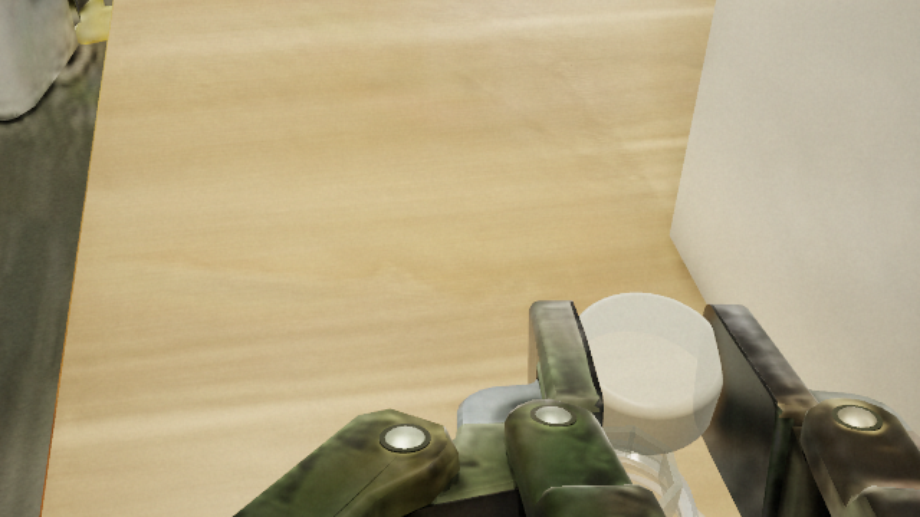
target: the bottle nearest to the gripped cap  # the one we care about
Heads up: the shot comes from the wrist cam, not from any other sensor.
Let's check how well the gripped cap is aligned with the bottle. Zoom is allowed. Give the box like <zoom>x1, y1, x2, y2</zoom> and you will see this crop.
<zoom>480, 207, 790, 517</zoom>
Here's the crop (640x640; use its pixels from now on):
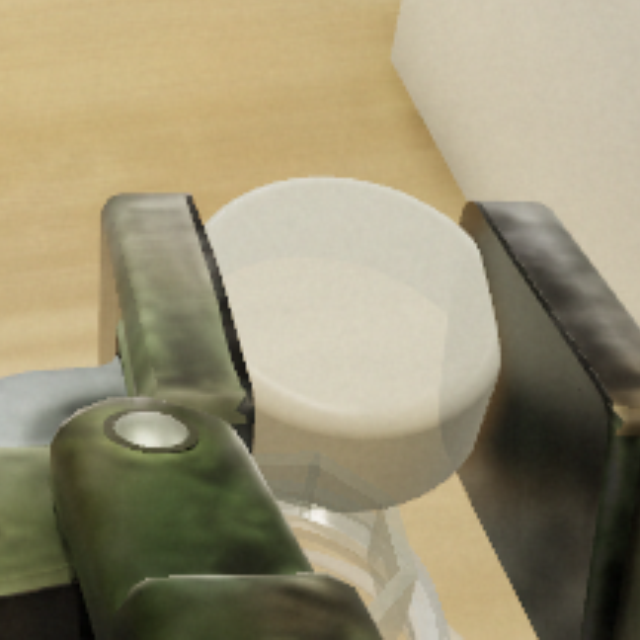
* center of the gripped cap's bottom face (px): (325, 378)
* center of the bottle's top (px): (295, 541)
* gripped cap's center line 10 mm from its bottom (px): (343, 299)
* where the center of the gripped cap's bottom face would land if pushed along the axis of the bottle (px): (303, 488)
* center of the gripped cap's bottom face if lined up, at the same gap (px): (317, 431)
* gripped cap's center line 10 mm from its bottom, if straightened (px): (342, 290)
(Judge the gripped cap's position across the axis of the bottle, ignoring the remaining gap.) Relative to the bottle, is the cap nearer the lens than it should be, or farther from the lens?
Farther
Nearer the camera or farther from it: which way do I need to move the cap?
Nearer the camera.
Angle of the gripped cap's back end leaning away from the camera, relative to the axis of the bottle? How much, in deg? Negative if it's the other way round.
-5
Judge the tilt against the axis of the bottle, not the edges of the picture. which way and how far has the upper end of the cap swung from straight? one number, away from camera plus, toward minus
-5°
